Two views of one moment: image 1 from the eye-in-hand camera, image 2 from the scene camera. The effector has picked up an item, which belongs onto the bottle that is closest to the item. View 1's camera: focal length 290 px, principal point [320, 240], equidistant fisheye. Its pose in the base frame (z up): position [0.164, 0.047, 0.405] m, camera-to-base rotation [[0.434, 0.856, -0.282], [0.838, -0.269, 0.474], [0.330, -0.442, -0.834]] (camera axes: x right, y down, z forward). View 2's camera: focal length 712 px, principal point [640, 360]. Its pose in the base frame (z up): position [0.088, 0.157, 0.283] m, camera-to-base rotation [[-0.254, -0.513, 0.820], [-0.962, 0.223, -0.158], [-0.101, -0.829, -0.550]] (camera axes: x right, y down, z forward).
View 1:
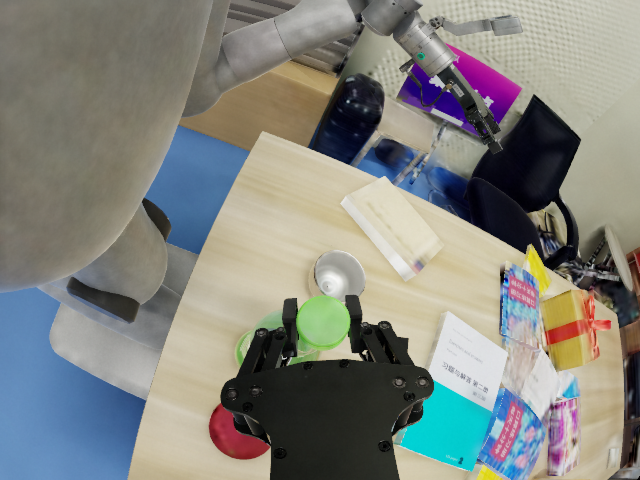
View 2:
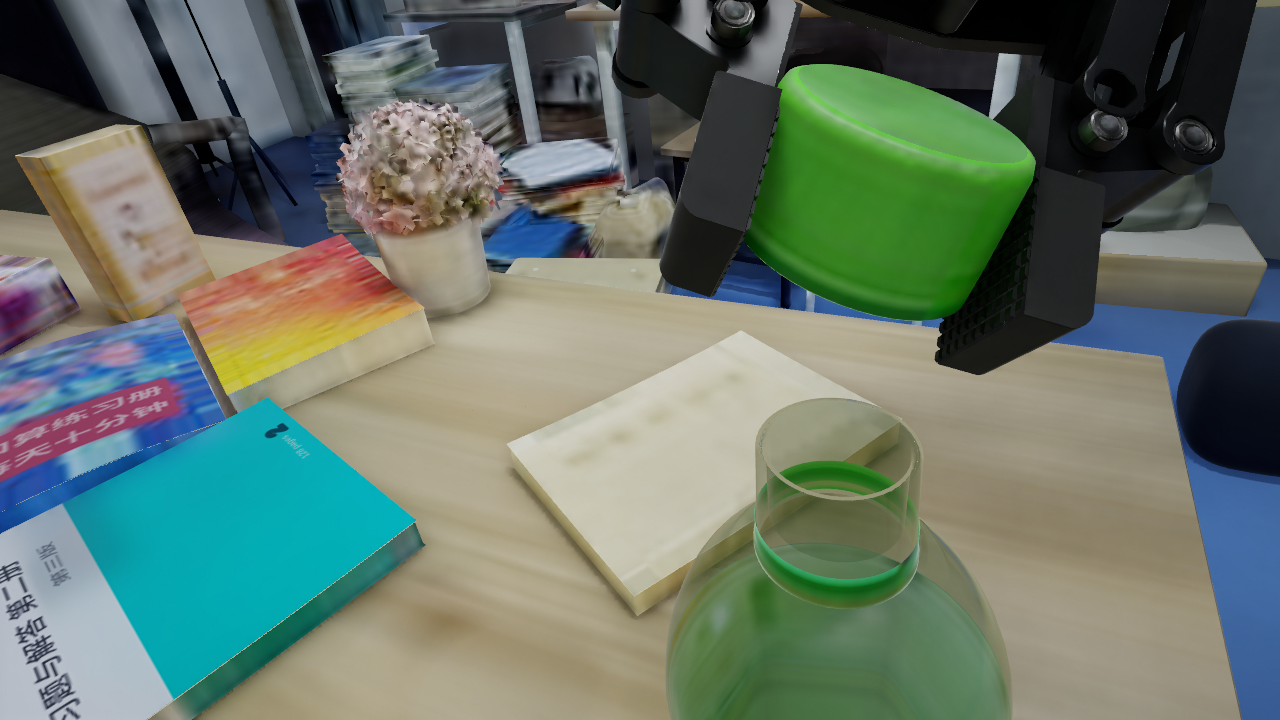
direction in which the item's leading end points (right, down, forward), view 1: [0.01, 0.47, 0.88]
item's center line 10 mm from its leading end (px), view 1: [322, 322]
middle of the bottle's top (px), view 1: [305, 336]
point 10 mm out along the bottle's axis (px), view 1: [310, 334]
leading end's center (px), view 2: [847, 249]
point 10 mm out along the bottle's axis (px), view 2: [840, 394]
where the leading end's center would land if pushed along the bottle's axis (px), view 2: [834, 453]
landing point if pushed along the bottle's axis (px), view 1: [306, 334]
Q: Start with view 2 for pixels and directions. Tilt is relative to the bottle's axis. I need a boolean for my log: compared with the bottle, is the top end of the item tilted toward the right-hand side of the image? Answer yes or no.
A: yes
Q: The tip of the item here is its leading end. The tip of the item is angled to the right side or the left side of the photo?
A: It is angled to the left side.
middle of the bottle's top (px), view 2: [837, 446]
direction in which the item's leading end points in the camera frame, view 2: [-0.24, 0.76, 0.60]
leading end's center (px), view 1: [322, 326]
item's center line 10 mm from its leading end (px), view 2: [883, 176]
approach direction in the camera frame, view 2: [0.10, 0.83, 0.55]
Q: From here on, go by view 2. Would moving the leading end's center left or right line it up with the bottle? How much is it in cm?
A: 0.0 cm
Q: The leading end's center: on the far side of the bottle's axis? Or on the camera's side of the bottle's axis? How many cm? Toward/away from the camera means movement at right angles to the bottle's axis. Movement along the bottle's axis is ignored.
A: 0.2 cm to the camera's side
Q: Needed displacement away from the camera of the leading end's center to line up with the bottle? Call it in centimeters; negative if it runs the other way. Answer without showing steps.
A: 0.2
